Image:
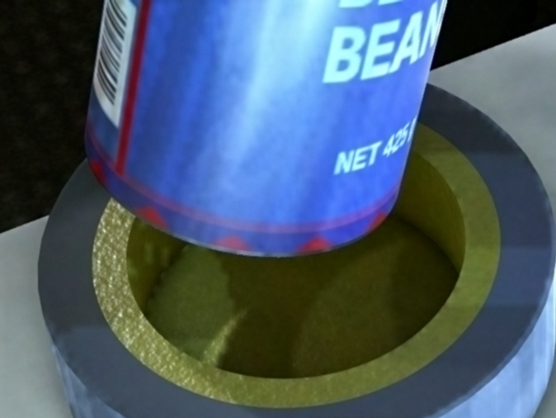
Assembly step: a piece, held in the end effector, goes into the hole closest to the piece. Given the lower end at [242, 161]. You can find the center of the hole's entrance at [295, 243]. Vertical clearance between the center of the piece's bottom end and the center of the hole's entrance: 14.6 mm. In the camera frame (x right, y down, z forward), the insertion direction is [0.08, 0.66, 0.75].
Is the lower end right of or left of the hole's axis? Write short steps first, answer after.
Lower end at [242, 161], hole at [295, 243]
Gap along the axis ≈ 14.6 mm
Pushed straight in, it lands at [248, 204]
Its miss has a component of 40.8 px left
Scale that way ≈ 4.28 px/mm
Offset = 40.8 / 4.28 = 9.5 mm
Final answer: Left

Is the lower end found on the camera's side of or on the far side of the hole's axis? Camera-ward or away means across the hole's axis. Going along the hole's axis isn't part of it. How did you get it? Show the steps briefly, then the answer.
Lower end at [242, 161], hole at [295, 243]
Gap along the axis ≈ 14.6 mm
Pushed straight in, it lands at [248, 204]
Its miss has a component of 45.0 px away from the camera
Scale that way ≈ 3.18 px/mm
Offset = 45.0 / 3.18 = 14.2 mm
Final answer: Far side

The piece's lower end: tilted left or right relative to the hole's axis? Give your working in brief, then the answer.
Lower end at [242, 161]
30 mm back along its center line: [264, 51]
If it were straight, that would be at [228, 68]
The difference has a component of 37.7 px right
At about 4.52 px/mm, that's 37.7 / 4.52 = 8.3 mm
Its top leans asin(8.3 / 30) = 16° that way, so its lower end points left
Final answer: Left

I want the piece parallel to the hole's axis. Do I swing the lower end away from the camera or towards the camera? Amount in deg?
Away, 11°

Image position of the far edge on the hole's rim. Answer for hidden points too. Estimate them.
[277, 122]

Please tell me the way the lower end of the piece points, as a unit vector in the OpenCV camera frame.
[-0.18, 0.79, 0.58]
